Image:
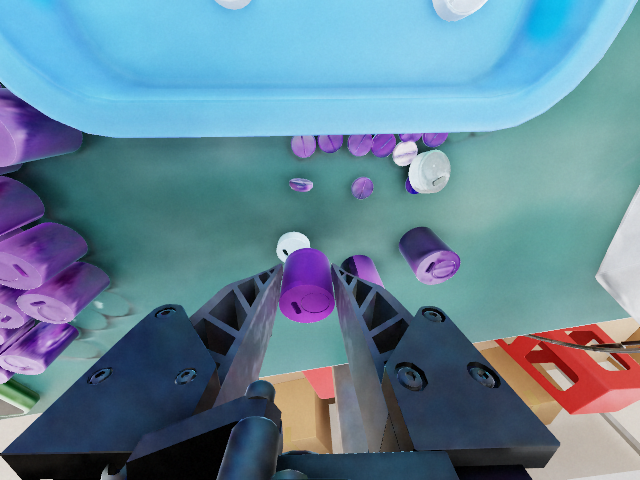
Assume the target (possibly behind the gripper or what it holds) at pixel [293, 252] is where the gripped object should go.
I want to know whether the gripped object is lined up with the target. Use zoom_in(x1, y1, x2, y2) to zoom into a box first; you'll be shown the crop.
zoom_in(240, 220, 350, 330)
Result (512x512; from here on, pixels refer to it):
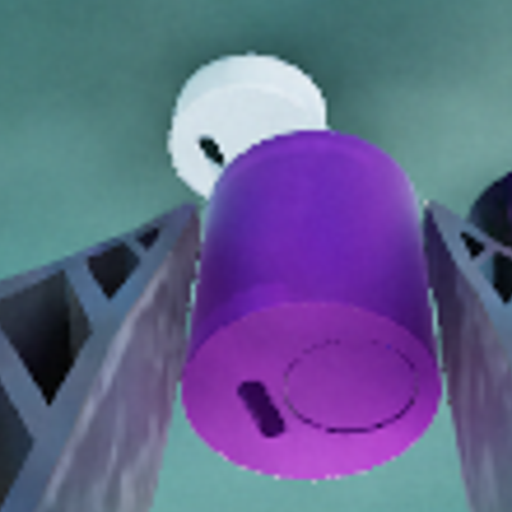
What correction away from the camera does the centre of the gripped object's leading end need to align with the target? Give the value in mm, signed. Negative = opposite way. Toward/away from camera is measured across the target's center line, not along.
3
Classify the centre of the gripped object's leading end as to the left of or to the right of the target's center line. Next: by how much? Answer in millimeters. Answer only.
right, 9 mm
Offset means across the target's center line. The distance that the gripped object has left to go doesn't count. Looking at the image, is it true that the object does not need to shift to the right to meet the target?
Yes
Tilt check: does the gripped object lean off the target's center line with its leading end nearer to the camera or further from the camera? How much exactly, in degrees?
0°
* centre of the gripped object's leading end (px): (313, 214)
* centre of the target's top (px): (249, 149)
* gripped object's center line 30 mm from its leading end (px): (312, 397)
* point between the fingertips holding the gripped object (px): (313, 263)
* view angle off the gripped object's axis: 39°
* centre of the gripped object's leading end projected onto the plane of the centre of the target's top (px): (311, 135)
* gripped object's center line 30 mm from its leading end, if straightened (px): (317, 398)
